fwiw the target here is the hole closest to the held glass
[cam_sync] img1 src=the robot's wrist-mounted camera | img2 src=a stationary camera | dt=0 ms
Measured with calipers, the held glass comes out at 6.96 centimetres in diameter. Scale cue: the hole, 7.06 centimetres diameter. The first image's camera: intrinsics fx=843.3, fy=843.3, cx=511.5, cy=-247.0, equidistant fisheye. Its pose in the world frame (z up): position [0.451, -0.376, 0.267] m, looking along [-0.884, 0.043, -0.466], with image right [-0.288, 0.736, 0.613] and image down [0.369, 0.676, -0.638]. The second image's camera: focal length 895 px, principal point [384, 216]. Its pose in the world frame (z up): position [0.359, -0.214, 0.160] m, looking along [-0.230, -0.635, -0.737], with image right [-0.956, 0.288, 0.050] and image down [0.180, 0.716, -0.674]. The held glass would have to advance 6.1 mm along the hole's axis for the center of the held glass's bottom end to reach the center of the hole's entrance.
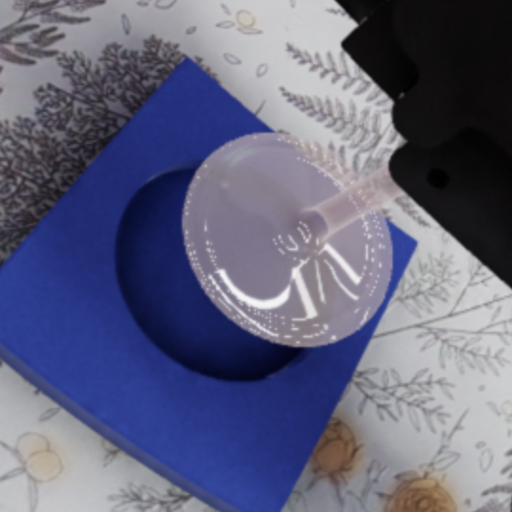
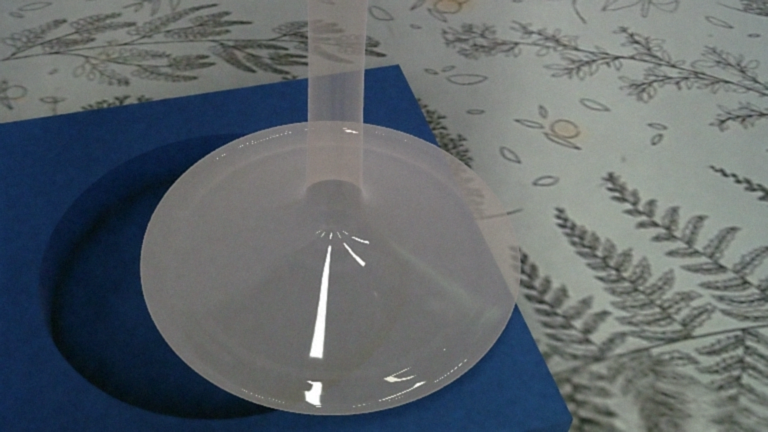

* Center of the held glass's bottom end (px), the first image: [290, 238]

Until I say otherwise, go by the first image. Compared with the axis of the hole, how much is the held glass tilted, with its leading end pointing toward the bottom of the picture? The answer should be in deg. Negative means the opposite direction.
0
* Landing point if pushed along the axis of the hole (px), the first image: [281, 242]
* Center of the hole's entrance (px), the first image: [229, 268]
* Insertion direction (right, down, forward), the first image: [-0.61, 0.64, 0.47]
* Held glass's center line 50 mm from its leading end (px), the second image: [336, 31]

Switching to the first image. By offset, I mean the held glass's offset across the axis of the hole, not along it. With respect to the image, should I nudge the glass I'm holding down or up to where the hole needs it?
down

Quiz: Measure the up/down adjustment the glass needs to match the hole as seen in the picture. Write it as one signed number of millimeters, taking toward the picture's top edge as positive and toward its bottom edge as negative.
-13.7 mm
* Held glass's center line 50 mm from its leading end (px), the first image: [371, 193]
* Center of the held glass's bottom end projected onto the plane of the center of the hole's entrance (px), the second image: [332, 273]

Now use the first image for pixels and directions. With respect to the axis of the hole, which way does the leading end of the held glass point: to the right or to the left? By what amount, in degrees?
0 degrees
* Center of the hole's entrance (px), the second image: [229, 256]
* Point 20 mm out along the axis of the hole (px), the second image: [220, 184]
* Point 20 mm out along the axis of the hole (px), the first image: [256, 254]
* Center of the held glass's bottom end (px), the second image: [333, 253]
